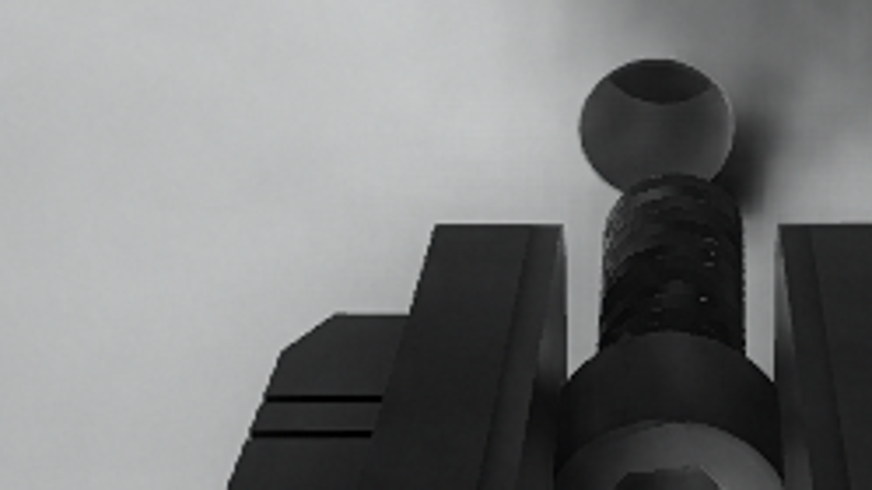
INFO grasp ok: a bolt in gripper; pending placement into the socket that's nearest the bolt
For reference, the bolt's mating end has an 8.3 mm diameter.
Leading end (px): [674, 229]
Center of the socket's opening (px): [656, 130]
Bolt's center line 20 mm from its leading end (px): [669, 428]
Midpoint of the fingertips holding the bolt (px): [668, 450]
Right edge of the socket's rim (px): [732, 135]
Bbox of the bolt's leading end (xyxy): [604, 168, 743, 289]
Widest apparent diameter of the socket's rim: 150 px
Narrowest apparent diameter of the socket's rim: 137 px
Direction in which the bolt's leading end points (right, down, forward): [-0.02, -0.37, 0.93]
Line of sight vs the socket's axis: 25°
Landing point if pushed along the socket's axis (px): [675, 214]
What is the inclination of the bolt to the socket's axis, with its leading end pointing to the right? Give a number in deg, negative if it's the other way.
-1
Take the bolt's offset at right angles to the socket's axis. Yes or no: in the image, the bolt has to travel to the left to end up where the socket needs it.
Yes
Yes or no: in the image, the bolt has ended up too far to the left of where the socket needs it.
No
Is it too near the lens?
No
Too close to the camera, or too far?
Too far.
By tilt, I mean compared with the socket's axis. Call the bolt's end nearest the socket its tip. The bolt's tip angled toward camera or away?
toward
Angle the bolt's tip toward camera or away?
away
